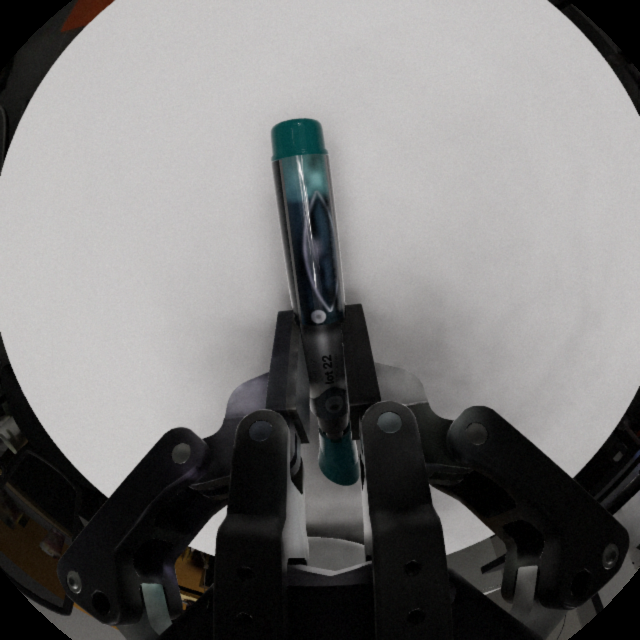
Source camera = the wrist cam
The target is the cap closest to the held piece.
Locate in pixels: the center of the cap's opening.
x=335, y=427
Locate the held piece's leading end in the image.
x=337, y=441
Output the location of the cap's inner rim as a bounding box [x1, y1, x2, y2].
[321, 417, 350, 437]
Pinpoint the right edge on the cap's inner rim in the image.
x=350, y=424
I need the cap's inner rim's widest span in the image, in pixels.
29 px
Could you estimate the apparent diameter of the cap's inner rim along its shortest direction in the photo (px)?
20 px
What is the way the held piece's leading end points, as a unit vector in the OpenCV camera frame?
[0.11, 0.88, 0.46]
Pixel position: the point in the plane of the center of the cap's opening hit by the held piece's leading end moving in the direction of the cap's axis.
x=337, y=442
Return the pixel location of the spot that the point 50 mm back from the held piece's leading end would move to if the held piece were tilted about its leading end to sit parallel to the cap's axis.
x=322, y=343
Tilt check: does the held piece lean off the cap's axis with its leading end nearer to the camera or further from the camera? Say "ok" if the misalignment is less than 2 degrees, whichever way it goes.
Further
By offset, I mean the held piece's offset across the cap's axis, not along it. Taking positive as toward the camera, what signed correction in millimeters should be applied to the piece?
-9.7 mm
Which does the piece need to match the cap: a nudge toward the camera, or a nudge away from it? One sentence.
It needs a nudge away from the camera.
